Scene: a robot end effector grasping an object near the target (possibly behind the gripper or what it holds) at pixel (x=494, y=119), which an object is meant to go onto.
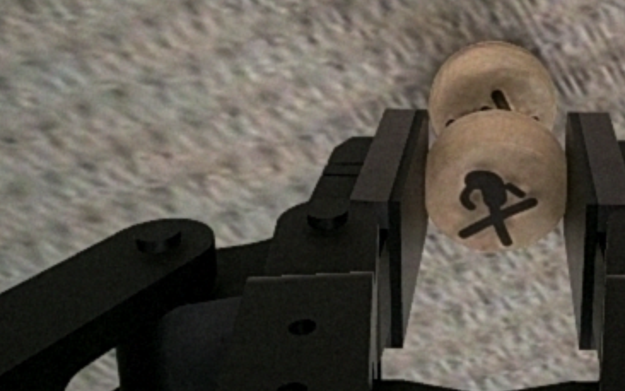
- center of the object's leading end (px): [497, 161]
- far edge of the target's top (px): [500, 168]
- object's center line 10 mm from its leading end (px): [495, 200]
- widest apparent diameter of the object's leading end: 137 px
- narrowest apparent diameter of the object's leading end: 107 px
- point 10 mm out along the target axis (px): [498, 148]
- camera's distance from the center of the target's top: 18.2 cm
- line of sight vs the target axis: 33°
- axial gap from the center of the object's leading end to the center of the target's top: 18.8 mm
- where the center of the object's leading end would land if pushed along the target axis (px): [490, 104]

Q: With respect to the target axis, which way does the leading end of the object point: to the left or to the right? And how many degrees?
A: right, 5°

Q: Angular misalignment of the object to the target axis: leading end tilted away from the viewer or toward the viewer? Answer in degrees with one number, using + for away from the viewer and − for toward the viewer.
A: -3

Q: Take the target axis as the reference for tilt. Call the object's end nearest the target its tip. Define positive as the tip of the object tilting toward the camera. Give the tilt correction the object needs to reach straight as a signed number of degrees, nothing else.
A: -3

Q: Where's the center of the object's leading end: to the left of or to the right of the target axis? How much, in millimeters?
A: left, 0.4 mm

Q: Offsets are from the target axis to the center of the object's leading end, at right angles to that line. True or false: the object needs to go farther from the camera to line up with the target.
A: True
